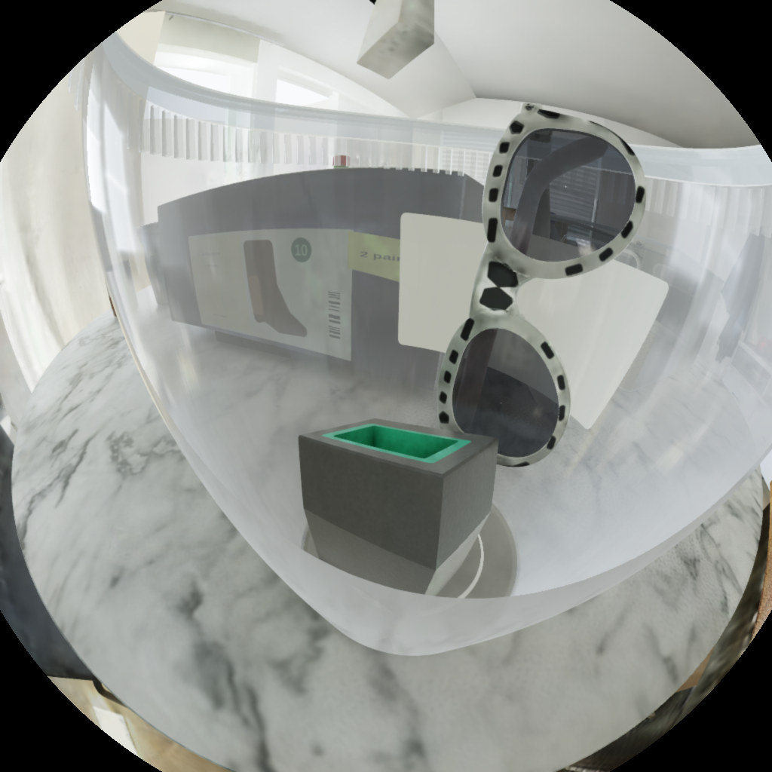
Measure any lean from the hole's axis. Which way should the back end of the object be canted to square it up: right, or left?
It should be canted left.
